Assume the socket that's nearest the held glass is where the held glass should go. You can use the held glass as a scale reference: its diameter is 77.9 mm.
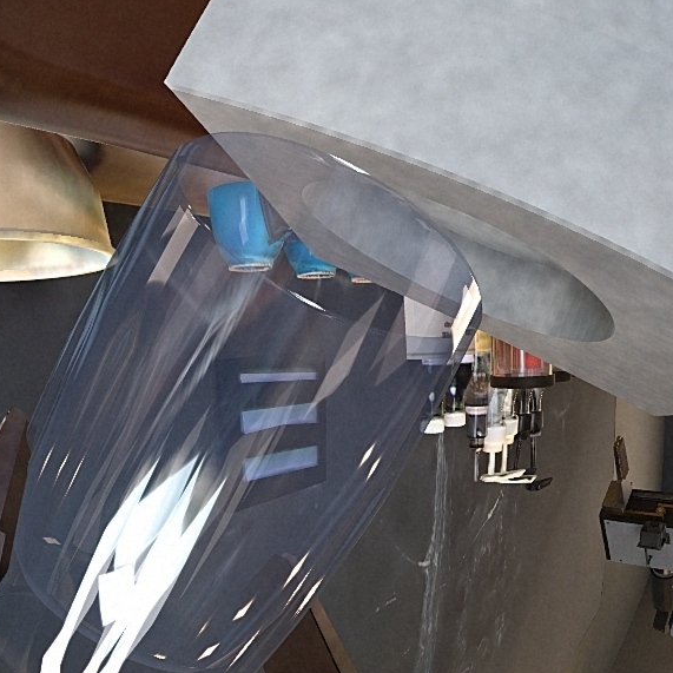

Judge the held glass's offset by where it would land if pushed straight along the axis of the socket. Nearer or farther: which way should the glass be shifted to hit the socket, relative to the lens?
Farther
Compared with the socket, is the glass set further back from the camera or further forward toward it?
Further forward
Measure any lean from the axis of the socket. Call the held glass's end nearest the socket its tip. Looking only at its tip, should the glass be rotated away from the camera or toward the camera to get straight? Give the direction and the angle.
Toward the camera, 14°
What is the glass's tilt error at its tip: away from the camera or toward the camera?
The tip is off by 14° away from the camera.
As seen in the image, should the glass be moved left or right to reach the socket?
Right
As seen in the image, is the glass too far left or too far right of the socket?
Too far left
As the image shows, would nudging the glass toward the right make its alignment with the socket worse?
No
